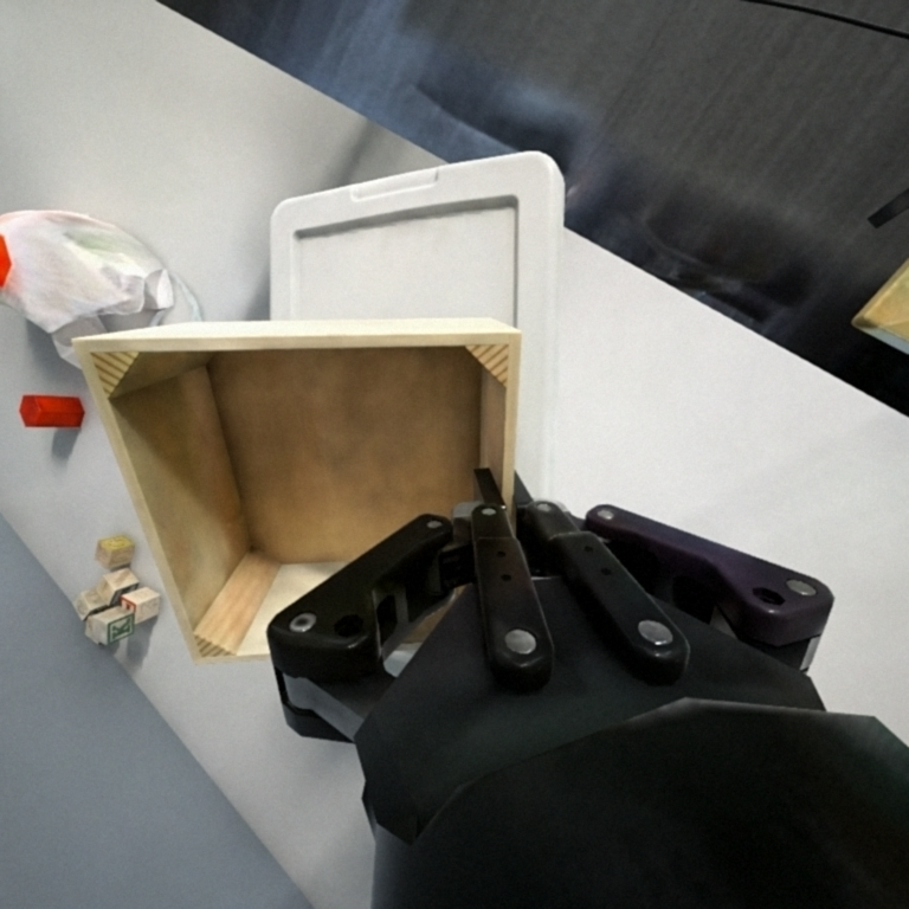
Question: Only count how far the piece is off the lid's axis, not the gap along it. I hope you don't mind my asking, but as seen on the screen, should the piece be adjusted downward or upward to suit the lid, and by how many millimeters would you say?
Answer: Upward, 4.2 mm
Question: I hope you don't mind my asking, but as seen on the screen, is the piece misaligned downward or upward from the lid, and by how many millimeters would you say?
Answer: Downward, 4.2 mm
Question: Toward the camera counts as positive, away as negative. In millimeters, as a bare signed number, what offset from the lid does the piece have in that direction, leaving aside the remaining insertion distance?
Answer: 12.5
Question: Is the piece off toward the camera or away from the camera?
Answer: toward the camera
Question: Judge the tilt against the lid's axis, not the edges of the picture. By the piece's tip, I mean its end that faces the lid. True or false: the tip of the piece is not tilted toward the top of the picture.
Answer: False
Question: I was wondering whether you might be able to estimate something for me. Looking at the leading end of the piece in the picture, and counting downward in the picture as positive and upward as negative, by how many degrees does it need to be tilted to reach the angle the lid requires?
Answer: +21°
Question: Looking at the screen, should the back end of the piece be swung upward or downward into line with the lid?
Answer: upward
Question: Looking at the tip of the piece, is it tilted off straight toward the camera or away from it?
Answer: Away
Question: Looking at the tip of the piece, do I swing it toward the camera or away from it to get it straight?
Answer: Toward
